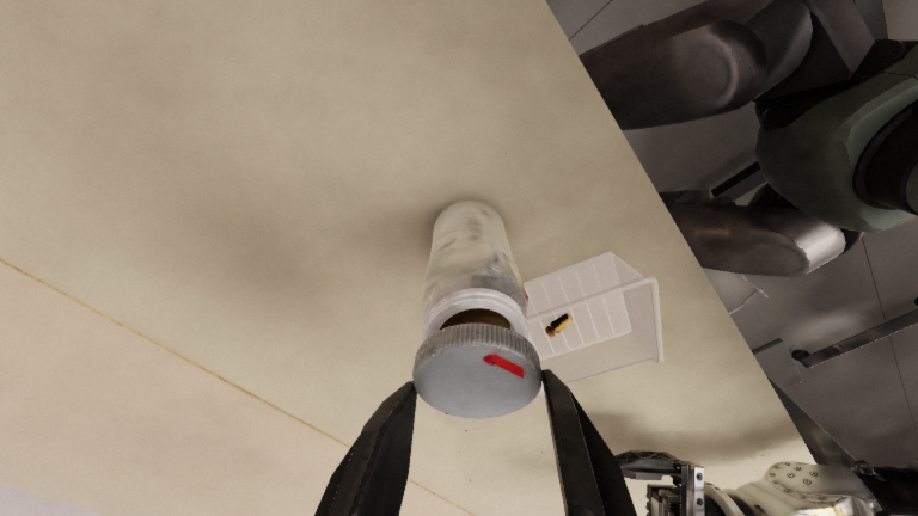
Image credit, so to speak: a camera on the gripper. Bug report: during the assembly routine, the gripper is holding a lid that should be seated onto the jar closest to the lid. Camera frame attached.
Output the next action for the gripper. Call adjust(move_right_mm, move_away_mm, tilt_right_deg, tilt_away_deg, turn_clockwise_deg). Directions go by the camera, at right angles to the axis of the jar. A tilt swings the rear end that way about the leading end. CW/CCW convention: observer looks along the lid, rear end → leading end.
adjust(0.1, -5.5, 3, -5, 0)
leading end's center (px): (476, 365)
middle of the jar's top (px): (475, 340)
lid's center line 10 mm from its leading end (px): (476, 388)
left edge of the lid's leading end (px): (415, 366)
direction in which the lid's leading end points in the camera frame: [0.04, -0.57, 0.82]
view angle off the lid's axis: 53.9°
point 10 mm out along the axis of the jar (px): (476, 359)
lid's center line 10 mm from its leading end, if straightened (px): (477, 386)
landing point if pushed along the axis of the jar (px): (475, 350)
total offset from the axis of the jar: 5.5 mm
